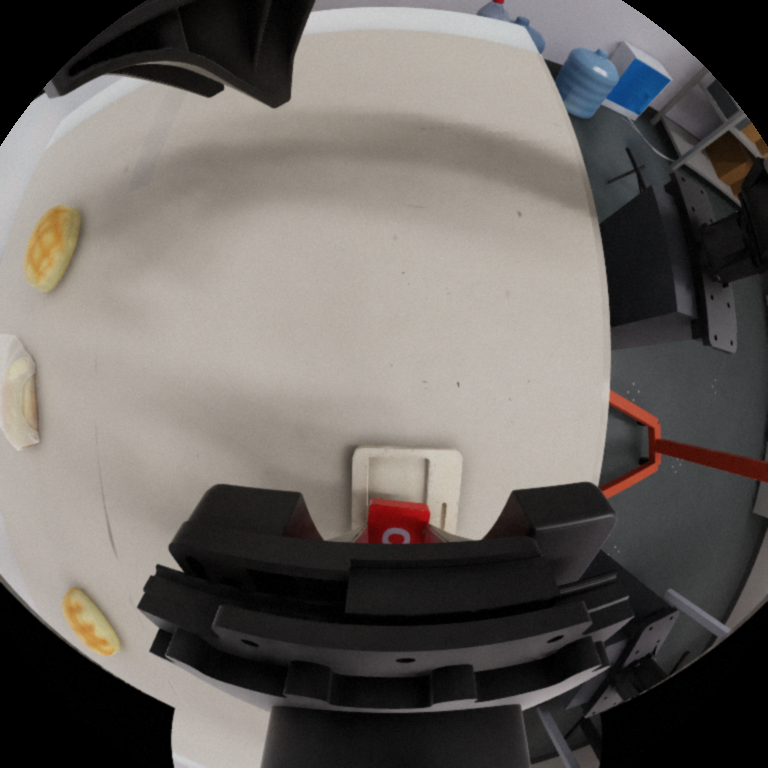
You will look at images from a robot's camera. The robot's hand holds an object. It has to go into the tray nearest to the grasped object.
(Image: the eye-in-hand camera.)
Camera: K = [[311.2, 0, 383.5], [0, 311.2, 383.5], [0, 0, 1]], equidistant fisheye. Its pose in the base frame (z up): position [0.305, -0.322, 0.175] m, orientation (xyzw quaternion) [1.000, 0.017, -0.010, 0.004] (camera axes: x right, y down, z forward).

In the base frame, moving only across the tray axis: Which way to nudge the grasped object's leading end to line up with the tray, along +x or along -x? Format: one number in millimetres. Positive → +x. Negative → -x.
0.2
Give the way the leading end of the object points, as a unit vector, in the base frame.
[0.01, 0.00, -1.00]
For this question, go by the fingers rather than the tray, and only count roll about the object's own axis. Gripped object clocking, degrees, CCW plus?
-7°
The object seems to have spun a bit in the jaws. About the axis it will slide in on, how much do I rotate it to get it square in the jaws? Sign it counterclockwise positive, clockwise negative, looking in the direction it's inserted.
7°
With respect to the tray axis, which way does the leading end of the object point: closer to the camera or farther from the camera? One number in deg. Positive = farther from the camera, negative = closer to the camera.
0
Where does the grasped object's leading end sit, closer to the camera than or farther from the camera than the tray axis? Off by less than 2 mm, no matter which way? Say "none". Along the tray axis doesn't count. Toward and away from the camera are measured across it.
Farther
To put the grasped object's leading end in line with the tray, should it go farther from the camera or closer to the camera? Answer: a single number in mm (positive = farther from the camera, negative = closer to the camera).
-2.7
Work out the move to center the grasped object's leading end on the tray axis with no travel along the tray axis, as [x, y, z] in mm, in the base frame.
[0.2, 2.7, 0.0]
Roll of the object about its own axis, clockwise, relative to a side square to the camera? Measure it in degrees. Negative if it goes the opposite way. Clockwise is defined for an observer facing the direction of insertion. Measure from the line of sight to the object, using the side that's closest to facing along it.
9
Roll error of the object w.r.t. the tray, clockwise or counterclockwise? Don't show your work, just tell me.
Clockwise
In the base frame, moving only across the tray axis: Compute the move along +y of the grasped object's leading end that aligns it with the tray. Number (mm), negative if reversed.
2.7
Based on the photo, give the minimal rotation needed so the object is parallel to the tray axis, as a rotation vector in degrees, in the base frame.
[0, 0, 0]
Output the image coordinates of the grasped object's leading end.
(396, 526)
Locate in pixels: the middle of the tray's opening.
(396, 514)
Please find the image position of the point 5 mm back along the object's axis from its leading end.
(396, 530)
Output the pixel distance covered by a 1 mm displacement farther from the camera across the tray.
1.5
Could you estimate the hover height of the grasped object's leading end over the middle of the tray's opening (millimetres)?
10.2
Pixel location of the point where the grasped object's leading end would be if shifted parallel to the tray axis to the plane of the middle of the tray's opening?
(395, 519)
